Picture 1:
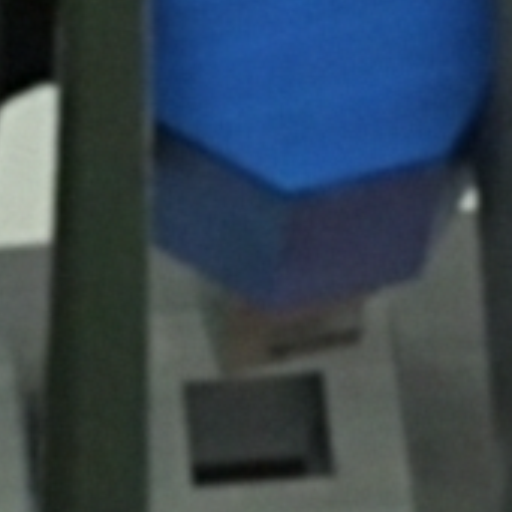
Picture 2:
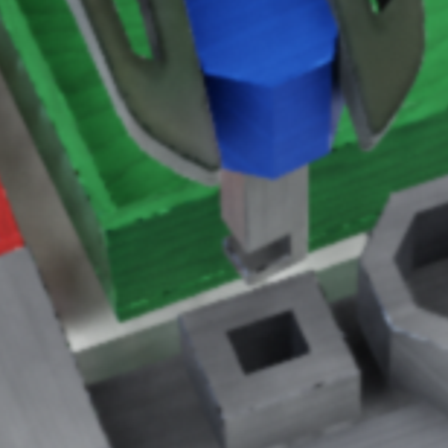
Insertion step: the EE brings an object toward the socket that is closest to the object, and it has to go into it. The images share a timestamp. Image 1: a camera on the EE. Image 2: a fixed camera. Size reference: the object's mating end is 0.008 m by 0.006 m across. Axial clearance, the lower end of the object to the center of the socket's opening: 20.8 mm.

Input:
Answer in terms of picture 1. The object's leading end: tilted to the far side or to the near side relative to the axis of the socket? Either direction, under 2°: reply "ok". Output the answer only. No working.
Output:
ok
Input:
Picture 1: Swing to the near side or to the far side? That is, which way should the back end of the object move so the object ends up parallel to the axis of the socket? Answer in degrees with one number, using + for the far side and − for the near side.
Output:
1
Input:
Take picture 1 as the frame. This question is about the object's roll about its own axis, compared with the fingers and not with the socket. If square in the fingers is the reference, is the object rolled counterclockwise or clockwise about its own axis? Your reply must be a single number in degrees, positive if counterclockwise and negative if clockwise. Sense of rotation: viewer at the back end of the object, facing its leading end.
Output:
15
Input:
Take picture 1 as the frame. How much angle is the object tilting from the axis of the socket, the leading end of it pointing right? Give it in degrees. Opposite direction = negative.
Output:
1
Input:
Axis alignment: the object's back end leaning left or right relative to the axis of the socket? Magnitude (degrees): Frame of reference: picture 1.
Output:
left, 1°
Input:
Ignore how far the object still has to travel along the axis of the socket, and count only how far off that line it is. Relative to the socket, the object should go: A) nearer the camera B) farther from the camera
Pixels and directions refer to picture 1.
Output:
A
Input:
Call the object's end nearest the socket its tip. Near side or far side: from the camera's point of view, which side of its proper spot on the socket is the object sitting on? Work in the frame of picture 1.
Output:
Far side
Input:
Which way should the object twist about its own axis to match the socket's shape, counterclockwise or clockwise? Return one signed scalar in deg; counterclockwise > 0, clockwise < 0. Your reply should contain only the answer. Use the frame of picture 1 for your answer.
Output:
-9
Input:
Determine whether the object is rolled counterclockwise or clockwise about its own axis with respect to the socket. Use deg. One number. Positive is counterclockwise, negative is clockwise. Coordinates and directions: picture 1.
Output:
9
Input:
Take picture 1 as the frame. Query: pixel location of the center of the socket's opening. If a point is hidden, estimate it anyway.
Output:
(257,429)
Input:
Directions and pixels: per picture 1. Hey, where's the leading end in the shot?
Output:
(276,310)
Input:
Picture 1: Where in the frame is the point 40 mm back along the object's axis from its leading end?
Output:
(311,18)
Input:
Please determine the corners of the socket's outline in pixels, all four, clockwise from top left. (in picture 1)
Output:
(179,380), (324,369), (337,478), (190,489)
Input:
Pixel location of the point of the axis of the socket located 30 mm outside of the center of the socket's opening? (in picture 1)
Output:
(283,267)
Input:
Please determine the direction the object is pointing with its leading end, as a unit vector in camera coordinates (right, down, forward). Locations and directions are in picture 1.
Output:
[0.05, 0.38, 0.93]
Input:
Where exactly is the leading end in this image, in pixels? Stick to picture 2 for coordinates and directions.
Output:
(265,255)
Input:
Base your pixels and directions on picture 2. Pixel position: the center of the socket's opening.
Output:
(268,342)
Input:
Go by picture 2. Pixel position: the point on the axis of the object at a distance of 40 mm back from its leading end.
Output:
(260,29)
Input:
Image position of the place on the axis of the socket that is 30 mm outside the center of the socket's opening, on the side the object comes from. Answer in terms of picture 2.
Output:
(262,204)
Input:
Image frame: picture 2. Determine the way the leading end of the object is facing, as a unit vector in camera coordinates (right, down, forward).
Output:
[-0.05, 0.48, 0.87]
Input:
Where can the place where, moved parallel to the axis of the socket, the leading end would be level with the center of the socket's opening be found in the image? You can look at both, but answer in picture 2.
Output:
(269,347)
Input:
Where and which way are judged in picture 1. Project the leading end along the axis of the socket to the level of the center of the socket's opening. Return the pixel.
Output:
(259,417)
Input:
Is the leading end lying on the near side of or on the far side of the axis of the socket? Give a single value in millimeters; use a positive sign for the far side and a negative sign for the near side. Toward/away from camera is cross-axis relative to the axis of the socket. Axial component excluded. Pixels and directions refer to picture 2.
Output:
-1
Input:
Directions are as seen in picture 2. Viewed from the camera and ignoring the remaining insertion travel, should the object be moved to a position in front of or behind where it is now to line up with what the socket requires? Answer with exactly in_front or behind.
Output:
behind
